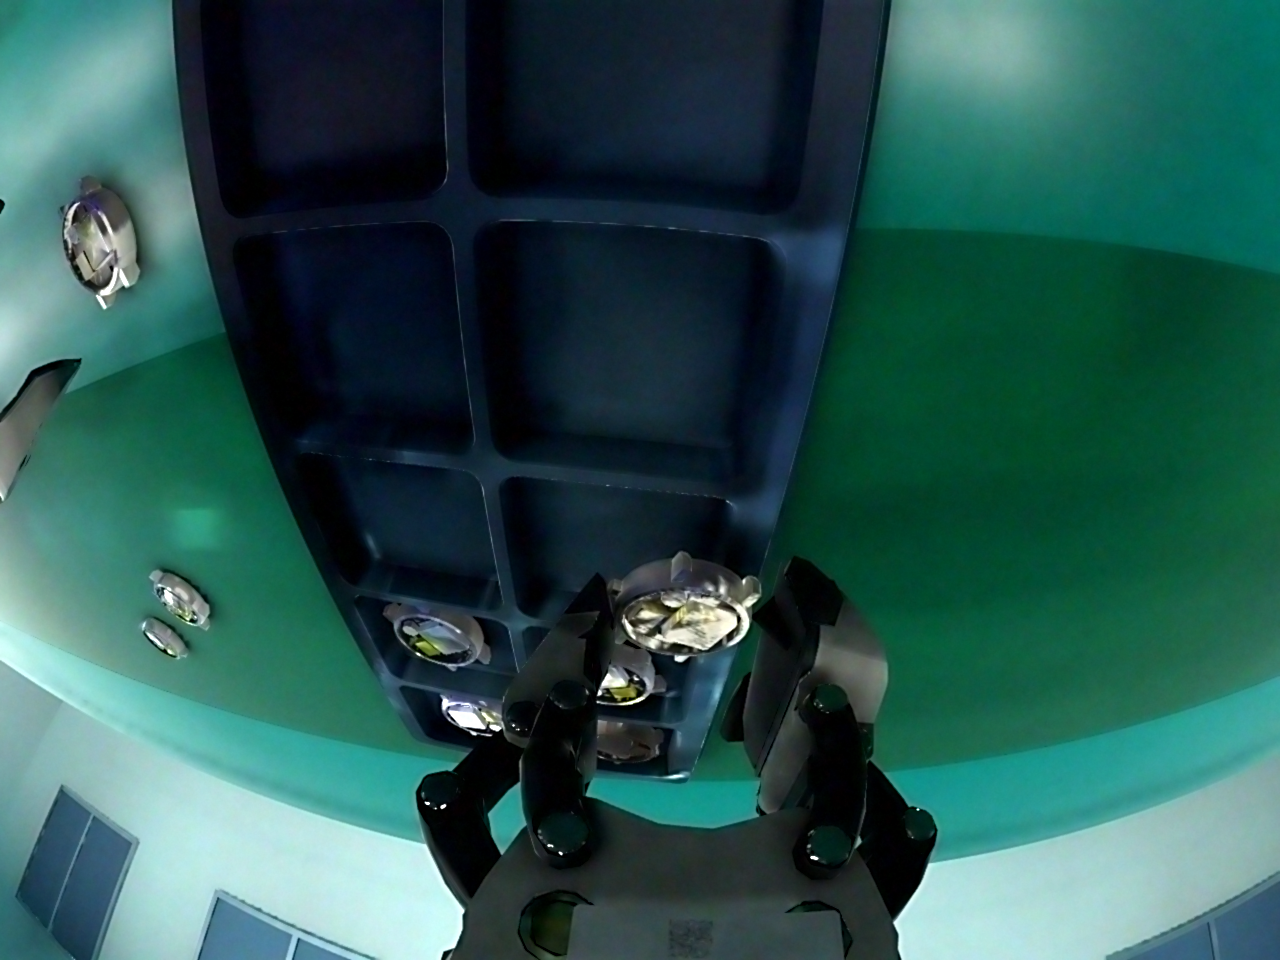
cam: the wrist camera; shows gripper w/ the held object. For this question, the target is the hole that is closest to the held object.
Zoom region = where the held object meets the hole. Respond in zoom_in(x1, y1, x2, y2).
zoom_in(310, 150, 970, 810)
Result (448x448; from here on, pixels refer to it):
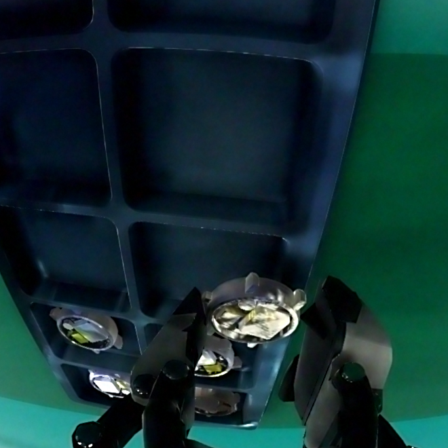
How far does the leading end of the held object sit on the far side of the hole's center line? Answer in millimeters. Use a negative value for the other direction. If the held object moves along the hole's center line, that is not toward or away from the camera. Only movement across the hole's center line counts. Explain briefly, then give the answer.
Leading end at (253, 302), hole at (206, 283)
Gap along the axis ≈ 9.8 mm
Pushed straight in, it lands at (254, 284)
Its miss has a component of 4.9 px nearer to the camera
Scale that way ≈ 1.55 px/mm
Offset = 4.9 / 1.55 = 3.2 mm
Answer: -3.2
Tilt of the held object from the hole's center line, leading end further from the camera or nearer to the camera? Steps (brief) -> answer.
If it were straight, the held object would be seen about 51° from end-on
It's seen about 56° from end-on
Its back end leans 56 - 51 = 5° further from the camera, so its leading end points nearer to the camera
Answer: nearer
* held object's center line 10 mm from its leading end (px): (252, 323)
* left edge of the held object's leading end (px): (209, 297)
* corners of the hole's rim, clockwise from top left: (127, 220), (291, 237), (268, 331), (142, 316)
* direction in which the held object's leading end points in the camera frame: [0.08, -0.70, 0.71]
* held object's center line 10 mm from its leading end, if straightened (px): (252, 321)
